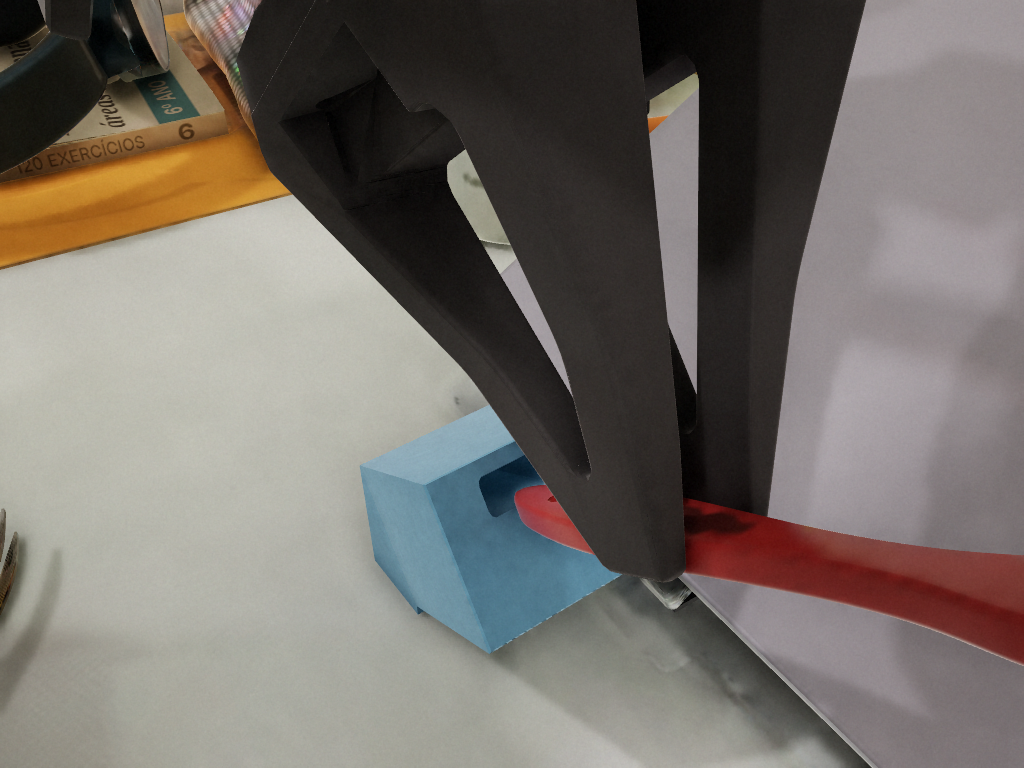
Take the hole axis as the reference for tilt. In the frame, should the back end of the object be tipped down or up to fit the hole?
down

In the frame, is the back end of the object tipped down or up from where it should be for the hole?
up

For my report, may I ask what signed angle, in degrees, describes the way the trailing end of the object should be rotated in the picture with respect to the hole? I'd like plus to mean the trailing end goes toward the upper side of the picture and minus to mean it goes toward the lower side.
-2°

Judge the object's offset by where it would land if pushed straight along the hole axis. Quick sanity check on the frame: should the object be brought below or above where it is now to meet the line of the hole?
Above

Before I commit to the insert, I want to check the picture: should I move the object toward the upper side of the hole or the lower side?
Move it toward the upper side in the picture.

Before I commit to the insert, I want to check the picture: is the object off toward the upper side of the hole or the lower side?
It's off toward the lower side in the picture.

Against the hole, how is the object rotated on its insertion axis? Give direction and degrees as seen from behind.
Clockwise 2°

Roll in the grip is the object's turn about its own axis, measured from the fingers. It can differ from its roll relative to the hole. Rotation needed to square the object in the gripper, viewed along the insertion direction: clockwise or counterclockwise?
Clockwise

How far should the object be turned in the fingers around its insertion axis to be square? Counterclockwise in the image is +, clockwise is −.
-3°

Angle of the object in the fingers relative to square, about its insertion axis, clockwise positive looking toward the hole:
-3°
